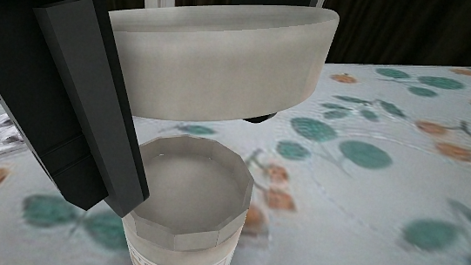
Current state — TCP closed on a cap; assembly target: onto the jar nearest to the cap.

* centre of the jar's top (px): [182, 172]
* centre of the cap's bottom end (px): [189, 72]
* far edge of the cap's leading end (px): [189, 50]
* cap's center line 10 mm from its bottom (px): [191, 27]
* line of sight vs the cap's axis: 75°
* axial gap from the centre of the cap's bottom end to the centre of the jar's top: 36.1 mm
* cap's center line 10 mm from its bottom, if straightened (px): [191, 27]
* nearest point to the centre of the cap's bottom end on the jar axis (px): [186, 71]
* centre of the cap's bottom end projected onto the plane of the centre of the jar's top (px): [183, 173]
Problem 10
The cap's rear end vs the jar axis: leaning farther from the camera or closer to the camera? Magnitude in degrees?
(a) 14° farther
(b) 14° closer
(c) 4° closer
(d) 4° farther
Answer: d
